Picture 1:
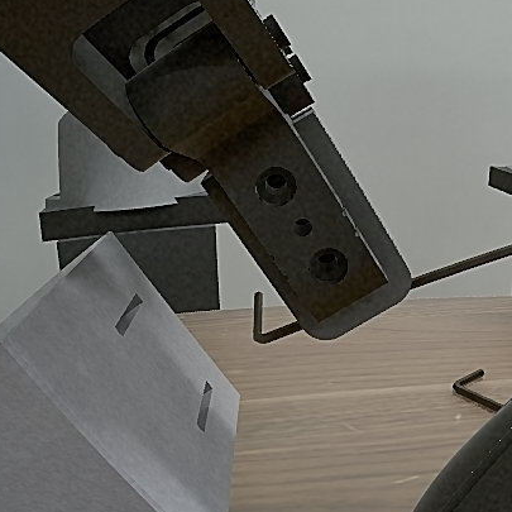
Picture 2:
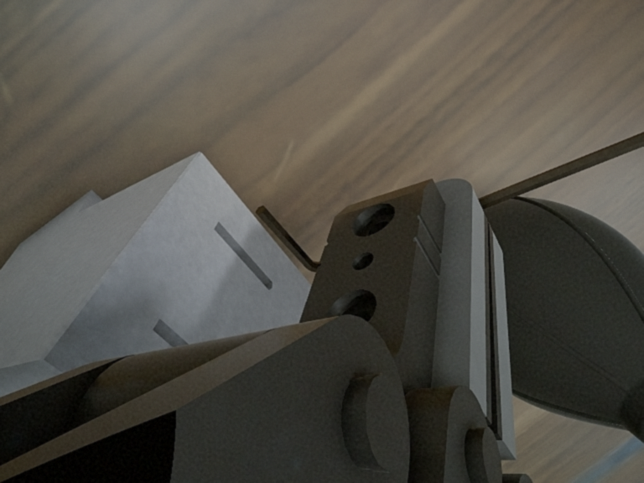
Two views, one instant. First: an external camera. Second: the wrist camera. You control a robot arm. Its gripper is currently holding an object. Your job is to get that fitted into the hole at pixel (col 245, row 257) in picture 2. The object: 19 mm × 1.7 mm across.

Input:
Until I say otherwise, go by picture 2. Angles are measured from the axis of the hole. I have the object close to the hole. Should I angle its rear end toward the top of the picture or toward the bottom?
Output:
Bottom
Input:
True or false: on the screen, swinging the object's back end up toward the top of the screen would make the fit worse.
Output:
True
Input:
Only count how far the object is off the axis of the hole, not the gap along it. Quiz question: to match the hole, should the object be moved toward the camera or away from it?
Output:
Away from it
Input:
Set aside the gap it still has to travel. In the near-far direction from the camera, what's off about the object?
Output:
It's too near the camera.
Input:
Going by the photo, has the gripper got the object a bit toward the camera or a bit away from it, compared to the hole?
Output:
A bit toward the camera, 9.9 mm.
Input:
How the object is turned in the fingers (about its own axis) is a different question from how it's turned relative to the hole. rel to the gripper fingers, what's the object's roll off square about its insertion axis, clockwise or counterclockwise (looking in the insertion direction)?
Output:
counterclockwise
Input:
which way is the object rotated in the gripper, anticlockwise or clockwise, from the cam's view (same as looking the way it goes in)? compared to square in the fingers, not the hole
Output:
anticlockwise
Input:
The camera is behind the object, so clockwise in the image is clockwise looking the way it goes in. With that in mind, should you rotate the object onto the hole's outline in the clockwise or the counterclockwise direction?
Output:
Rotate it in the clockwise direction.
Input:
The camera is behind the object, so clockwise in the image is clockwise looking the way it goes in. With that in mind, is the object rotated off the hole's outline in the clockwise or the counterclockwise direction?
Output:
It's rotated off in the counterclockwise direction.
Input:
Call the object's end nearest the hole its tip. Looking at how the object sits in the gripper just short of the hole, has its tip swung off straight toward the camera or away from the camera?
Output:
Its tip has swung 10° toward the camera.
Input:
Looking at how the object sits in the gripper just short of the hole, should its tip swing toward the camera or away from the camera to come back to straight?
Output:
Its tip should swing 10° away from the camera.
